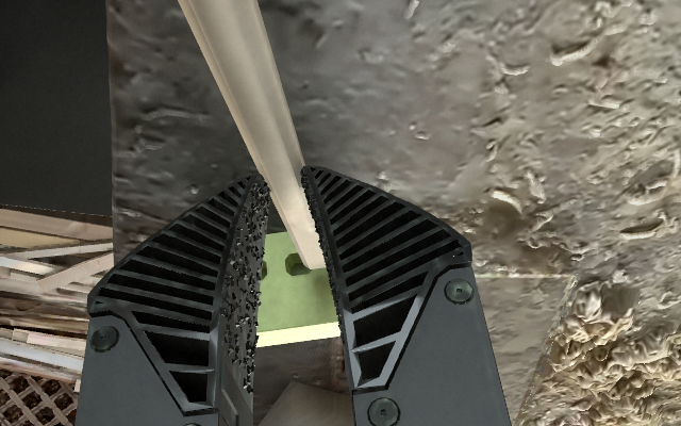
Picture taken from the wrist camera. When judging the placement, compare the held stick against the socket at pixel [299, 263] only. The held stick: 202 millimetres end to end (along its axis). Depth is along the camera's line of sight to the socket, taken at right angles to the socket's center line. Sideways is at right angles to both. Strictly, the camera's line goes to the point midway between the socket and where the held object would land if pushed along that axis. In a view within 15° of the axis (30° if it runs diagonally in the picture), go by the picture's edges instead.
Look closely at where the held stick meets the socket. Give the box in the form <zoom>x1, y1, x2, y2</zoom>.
<zoom>240, 200, 380, 340</zoom>
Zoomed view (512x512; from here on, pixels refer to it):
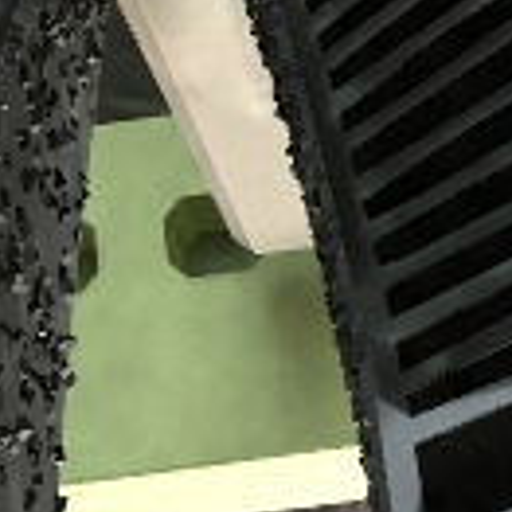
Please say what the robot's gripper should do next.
Swing the held stick's rear end 5° away from the camera, pivoting on its leading end. Move the held stick 7 mm left and 5 mm away from the camera. Then slide it straight in.
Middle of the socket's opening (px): [215, 233]
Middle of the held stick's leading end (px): [279, 211]
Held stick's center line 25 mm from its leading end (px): [258, 155]
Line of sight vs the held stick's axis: 13°
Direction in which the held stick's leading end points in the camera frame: [0.05, 0.28, 0.96]
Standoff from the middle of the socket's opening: 13 mm
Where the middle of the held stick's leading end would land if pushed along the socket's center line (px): [293, 245]
